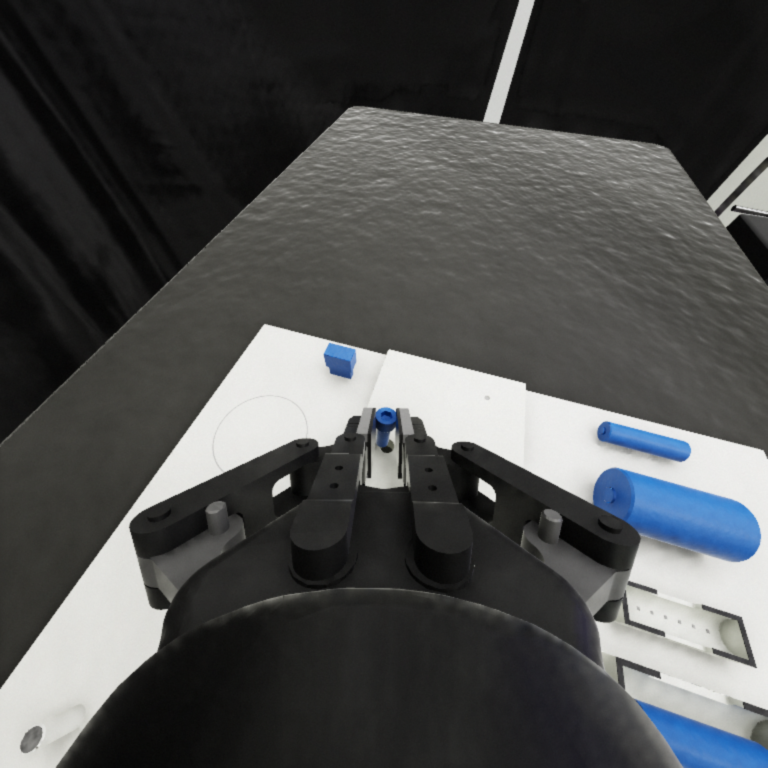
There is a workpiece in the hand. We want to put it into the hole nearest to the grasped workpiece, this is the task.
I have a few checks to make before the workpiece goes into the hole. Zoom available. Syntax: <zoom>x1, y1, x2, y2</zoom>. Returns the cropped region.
<zoom>330, 400, 430, 500</zoom>
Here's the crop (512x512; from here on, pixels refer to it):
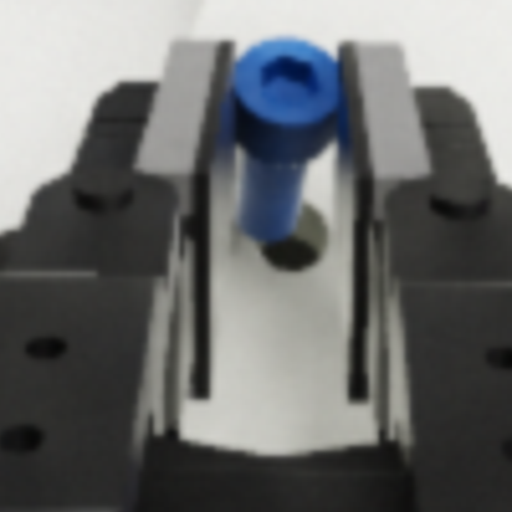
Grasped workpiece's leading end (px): (265, 217)
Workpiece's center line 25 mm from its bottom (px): (287, 88)
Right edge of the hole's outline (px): (328, 238)
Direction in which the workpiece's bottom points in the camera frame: [-0.10, 0.70, 0.71]
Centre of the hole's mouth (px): (292, 234)
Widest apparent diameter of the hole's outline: 73 px
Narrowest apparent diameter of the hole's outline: 68 px
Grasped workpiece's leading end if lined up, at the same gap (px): (292, 227)
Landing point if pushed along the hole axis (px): (265, 224)

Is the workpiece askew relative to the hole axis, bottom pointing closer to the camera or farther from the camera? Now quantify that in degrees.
Closer, 12°

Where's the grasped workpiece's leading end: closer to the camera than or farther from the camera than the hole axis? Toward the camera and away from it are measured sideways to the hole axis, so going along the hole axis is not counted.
Farther

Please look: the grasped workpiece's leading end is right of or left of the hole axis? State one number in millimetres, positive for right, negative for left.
-3.4

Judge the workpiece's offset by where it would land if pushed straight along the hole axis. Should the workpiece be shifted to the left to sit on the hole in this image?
No
